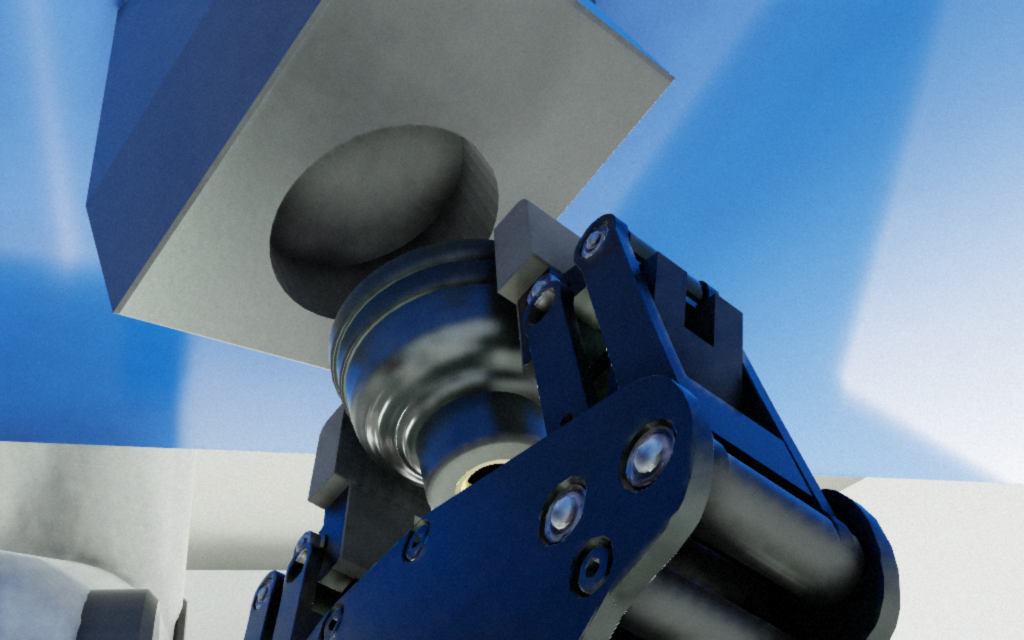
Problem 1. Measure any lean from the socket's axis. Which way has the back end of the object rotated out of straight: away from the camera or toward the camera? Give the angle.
Toward the camera, 8°
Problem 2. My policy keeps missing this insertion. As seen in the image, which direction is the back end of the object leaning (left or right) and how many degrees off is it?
Left, 11 degrees
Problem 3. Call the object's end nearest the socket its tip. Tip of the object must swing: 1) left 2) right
1
